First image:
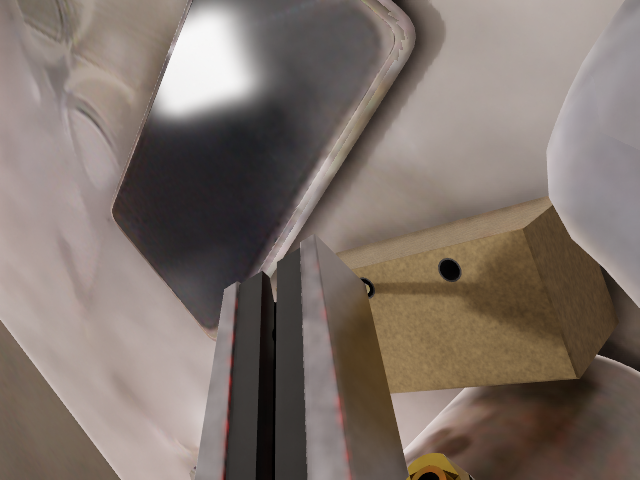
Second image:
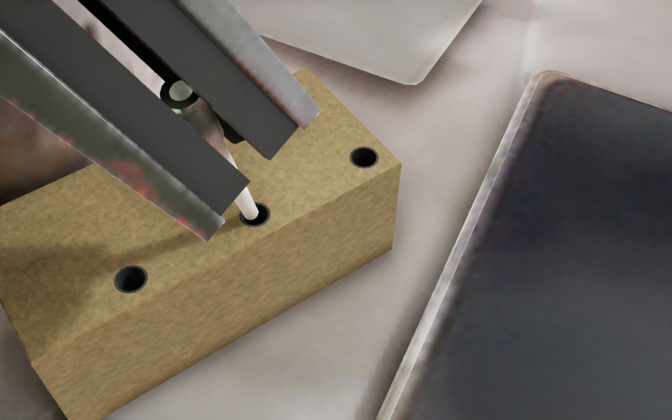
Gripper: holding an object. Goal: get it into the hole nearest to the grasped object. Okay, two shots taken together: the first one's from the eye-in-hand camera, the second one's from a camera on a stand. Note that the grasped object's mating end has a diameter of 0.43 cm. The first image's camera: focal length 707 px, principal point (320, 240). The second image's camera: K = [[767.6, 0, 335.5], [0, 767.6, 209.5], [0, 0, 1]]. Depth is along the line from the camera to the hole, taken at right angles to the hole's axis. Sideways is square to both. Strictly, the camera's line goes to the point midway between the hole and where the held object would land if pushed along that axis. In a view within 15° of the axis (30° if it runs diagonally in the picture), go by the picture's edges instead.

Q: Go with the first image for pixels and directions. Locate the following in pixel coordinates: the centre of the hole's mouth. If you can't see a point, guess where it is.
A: (365, 288)
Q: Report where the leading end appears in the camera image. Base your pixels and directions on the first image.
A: (364, 288)
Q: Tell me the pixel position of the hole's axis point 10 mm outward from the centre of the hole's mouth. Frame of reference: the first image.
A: (345, 301)
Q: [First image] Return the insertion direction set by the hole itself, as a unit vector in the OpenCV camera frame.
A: [0.60, -0.32, 0.74]
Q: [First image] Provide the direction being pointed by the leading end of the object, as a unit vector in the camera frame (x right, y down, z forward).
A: [0.42, -0.17, 0.89]
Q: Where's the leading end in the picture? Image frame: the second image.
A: (251, 213)
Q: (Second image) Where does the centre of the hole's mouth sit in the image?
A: (254, 214)
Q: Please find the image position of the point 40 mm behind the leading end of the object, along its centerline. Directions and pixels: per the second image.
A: (193, 117)
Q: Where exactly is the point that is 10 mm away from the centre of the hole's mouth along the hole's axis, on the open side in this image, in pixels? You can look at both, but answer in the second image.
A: (251, 185)
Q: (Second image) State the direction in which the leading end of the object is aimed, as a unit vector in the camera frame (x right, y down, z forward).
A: [0.15, 0.41, 0.90]
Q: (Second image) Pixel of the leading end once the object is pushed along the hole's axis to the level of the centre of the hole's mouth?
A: (251, 216)
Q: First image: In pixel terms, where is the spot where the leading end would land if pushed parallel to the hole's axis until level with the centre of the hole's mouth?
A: (367, 287)
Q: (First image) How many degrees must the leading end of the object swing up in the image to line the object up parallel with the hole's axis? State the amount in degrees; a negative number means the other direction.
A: 1
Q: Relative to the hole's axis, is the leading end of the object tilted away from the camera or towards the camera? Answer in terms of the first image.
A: Away
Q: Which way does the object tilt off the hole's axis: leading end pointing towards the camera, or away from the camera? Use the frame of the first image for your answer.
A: Away
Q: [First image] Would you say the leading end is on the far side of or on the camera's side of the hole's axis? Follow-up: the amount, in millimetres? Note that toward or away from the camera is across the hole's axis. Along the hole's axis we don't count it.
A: Camera's side, 0.8 mm
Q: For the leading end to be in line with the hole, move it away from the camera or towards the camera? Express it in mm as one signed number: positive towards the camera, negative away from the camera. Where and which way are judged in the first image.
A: -0.8
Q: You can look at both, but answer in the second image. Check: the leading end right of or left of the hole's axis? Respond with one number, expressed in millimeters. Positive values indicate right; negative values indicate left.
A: -0.7
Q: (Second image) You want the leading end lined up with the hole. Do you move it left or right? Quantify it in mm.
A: Right, 0.7 mm
